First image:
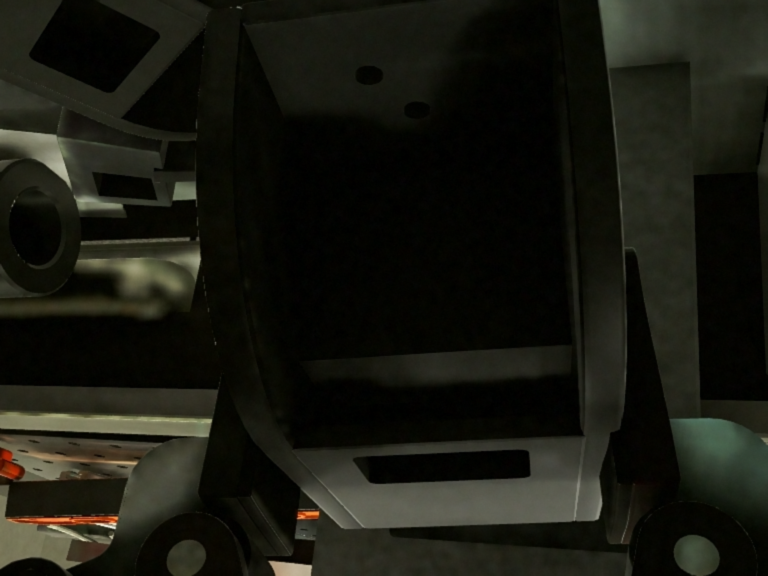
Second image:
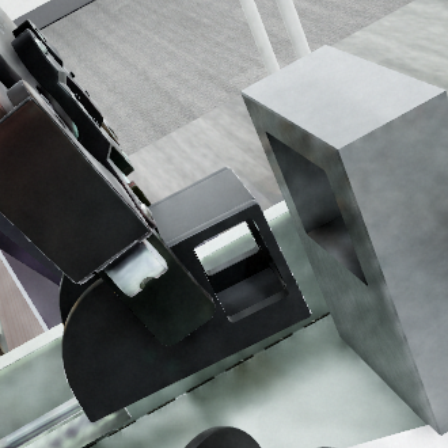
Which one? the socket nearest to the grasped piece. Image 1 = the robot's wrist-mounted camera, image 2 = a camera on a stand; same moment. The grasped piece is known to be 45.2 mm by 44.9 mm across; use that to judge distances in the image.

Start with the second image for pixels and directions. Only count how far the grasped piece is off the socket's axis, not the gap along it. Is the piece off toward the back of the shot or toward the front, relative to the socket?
Toward the front
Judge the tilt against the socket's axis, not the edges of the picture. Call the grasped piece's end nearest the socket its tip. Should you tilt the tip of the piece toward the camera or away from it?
away
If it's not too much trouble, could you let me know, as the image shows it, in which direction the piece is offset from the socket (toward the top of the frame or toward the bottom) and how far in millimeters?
Toward the bottom of the frame, 1.7 mm
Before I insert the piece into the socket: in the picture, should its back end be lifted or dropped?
Dropped
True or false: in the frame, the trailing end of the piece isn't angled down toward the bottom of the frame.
True
